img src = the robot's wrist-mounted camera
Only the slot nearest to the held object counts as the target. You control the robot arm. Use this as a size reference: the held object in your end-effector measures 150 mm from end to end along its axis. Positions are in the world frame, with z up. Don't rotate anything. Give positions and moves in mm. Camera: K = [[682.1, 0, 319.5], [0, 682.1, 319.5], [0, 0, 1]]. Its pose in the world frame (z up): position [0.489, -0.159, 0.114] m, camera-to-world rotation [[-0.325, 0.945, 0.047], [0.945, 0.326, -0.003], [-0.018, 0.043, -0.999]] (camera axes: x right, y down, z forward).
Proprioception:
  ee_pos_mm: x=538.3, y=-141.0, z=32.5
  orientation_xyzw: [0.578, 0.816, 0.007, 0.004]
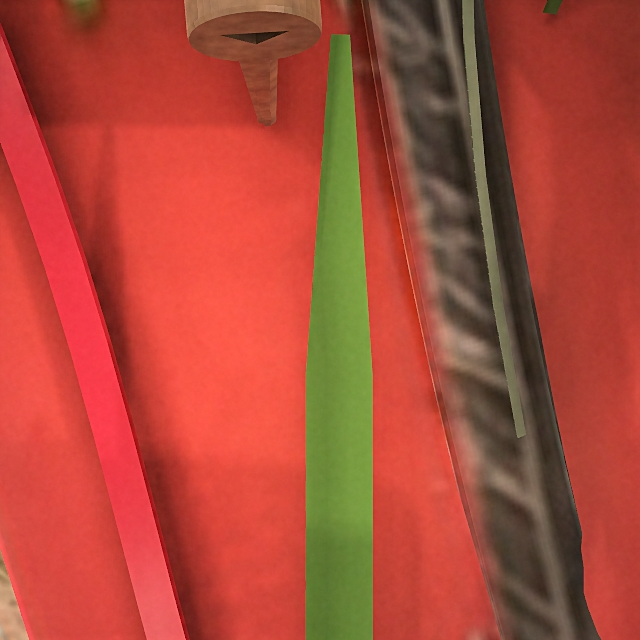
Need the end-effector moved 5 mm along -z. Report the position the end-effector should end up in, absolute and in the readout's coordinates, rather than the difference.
x=538.3, y=-141.0, z=27.5
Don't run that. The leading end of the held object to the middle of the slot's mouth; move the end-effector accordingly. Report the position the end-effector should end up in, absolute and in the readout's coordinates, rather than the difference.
x=541.2, y=-150.1, z=30.9
